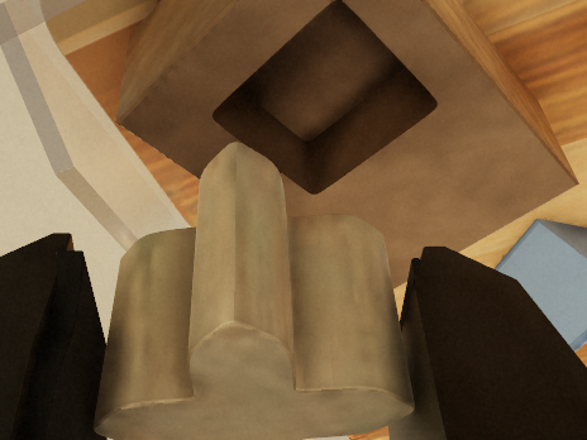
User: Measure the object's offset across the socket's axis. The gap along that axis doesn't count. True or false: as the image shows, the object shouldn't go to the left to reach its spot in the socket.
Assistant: True
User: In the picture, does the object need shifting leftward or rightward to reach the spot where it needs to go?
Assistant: It needs shifting rightward.
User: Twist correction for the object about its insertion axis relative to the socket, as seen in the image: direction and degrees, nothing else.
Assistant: clockwise 6°
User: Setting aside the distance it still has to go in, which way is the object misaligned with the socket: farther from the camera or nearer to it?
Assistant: Nearer
